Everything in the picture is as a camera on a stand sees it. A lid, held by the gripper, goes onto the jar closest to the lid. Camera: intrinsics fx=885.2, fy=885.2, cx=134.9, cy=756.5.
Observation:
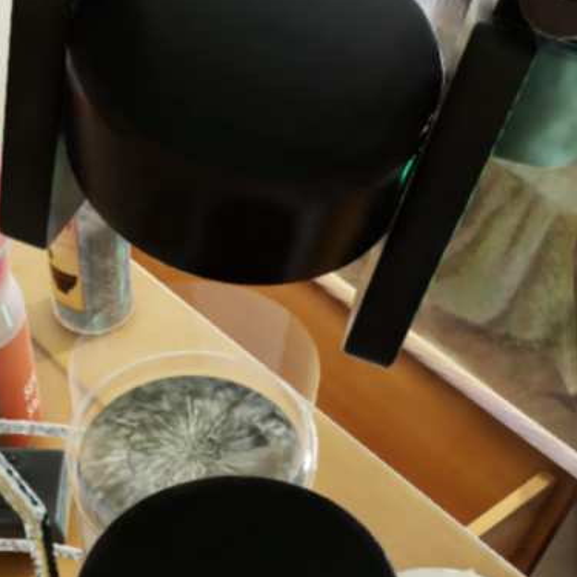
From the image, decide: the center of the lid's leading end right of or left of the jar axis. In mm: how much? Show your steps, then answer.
Bottom at (238, 146), jar at (191, 435)
Gap along the axis ≈ 44.8 mm
Pushed straight on, it lands at (220, 415)
Its miss has a component of 28.4 px right
Scale that way ≈ 5.77 px/mm
Offset = 28.4 / 5.77 = 4.9 mm
Final answer: Right, 4.9 mm
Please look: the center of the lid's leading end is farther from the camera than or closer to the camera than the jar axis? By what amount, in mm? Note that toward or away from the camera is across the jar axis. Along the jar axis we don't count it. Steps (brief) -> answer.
Bottom at (238, 146), jar at (191, 435)
Gap along the axis ≈ 44.8 mm
Pushed straight on, it lands at (220, 415)
Its miss has a component of 20.8 px farther from the camera
Scale that way ≈ 4.29 px/mm
Offset = 20.8 / 4.29 = 4.8 mm
Final answer: Farther, 4.8 mm
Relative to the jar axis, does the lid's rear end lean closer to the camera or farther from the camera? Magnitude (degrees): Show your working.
If it were straight, the lid would be seen about 60° from end-on
It's seen about 52° from end-on
Its rear end leans 60 - 52 = 8° closer to the camera, so its bottom points farther from the camera
Final answer: Closer, 8 deg
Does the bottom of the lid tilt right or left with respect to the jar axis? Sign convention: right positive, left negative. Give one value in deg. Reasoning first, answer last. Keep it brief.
Bottom at (238, 146)
10 mm back along its center line: (255, 67)
If it were straight, that would be at (244, 58)
The difference has a component of 11.7 px right
At about 8.48 px/mm, that's 11.7 / 8.48 = 1.4 mm
Its rear end leans asin(1.4 / 10) = 8° that way, so its bottom points left
Final answer: -8
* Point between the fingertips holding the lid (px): (203, 285)
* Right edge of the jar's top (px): (319, 438)
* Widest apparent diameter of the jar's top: 255 px
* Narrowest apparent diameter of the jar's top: 190 px
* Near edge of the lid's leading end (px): (229, 285)
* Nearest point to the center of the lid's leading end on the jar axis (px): (198, 169)
